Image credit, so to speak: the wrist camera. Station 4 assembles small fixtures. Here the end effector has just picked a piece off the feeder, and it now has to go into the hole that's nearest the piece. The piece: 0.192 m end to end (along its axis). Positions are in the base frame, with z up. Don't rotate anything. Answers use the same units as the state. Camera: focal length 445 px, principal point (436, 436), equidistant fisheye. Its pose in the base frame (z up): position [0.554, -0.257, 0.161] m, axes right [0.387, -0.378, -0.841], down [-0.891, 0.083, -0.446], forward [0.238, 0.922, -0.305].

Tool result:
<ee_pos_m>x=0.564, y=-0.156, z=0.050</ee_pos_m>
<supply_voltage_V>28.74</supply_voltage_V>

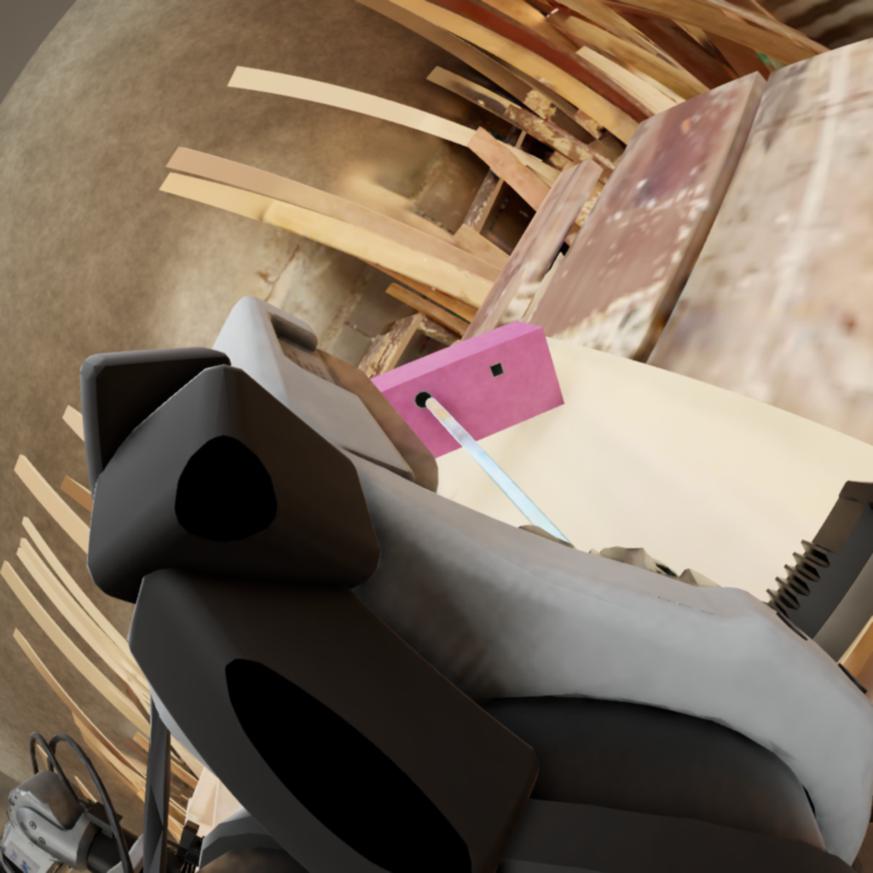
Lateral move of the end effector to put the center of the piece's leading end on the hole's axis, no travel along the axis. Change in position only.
x=-0.001, y=0.000, z=0.003
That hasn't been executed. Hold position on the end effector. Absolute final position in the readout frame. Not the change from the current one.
x=0.564, y=-0.156, z=0.050
